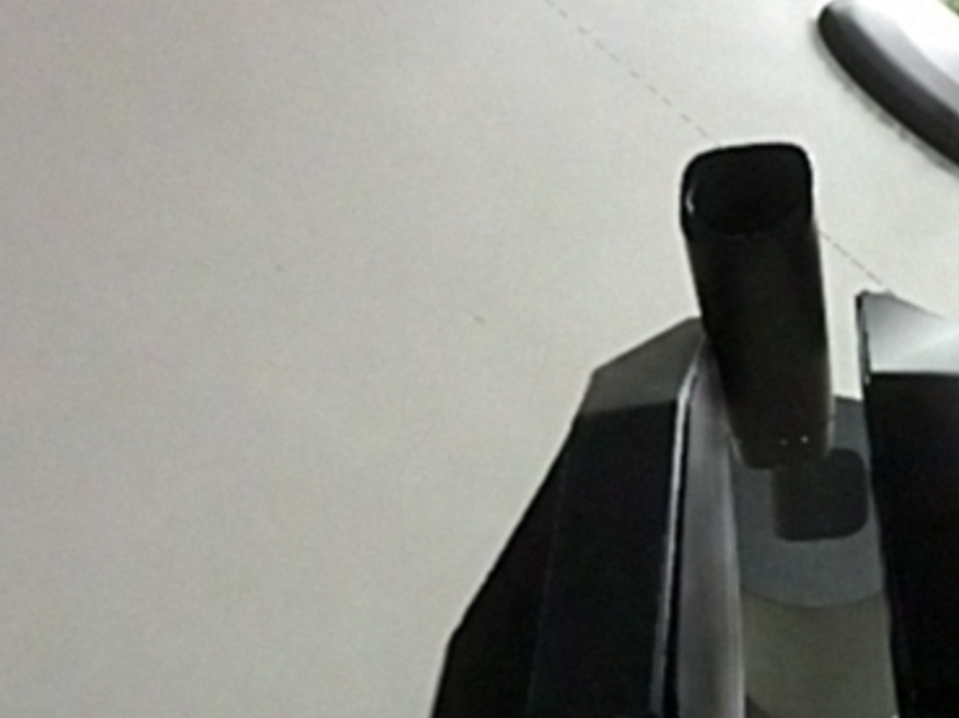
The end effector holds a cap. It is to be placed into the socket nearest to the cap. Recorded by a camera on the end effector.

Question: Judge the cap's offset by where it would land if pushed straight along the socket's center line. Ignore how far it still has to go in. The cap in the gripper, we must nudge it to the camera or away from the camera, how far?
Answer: Away from the camera, 3 mm.

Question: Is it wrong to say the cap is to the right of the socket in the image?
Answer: Yes

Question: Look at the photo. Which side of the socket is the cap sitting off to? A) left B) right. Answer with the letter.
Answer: A

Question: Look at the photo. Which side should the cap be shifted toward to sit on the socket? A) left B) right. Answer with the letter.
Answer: B
